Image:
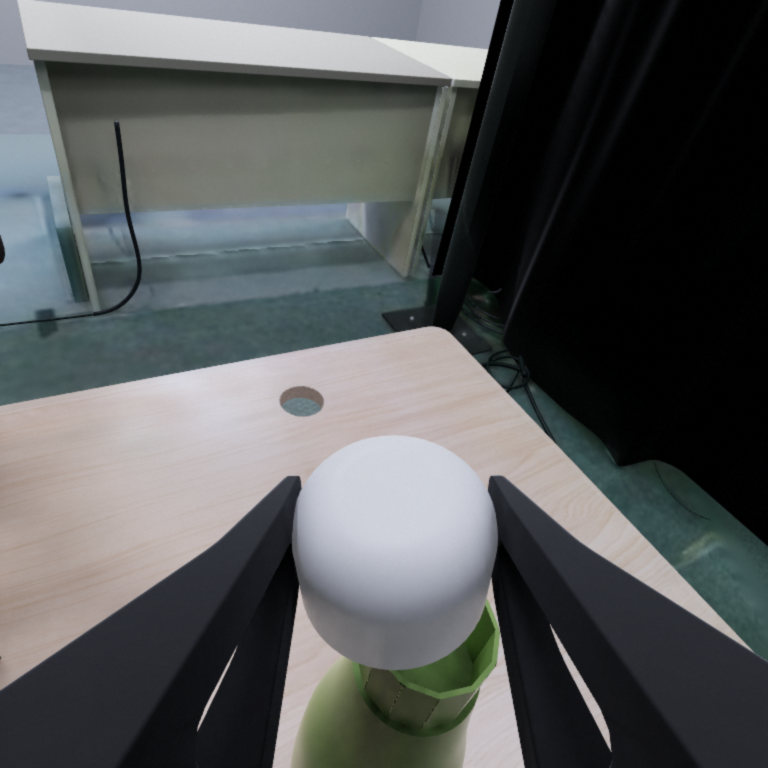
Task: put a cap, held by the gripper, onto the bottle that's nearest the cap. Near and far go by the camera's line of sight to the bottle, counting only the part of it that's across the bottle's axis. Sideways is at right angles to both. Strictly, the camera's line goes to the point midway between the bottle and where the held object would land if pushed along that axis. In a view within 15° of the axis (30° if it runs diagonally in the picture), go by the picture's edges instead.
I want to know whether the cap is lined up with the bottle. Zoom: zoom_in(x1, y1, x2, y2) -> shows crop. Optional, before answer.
zoom_in(150, 328, 590, 768)
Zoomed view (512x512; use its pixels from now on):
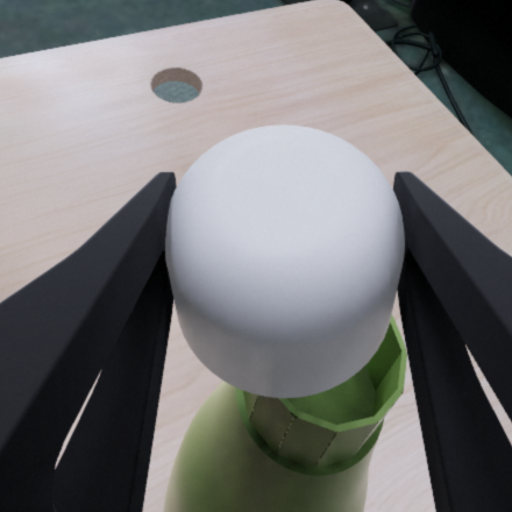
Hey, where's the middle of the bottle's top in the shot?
x=331, y=345
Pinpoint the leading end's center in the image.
x=283, y=285
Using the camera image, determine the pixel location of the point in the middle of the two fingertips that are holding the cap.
x=284, y=196
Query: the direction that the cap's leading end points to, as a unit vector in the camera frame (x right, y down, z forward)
[0.00, 0.77, 0.64]
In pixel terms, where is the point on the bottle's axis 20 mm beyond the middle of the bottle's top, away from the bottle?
x=352, y=304
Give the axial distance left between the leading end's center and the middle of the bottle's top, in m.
0.0309
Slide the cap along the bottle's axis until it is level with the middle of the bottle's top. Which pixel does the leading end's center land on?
x=260, y=353
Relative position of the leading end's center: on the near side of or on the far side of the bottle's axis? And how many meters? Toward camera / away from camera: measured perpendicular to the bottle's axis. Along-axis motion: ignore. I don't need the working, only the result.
0.0098 m to the near side
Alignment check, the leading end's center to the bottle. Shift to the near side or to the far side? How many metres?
0.0098 m to the far side
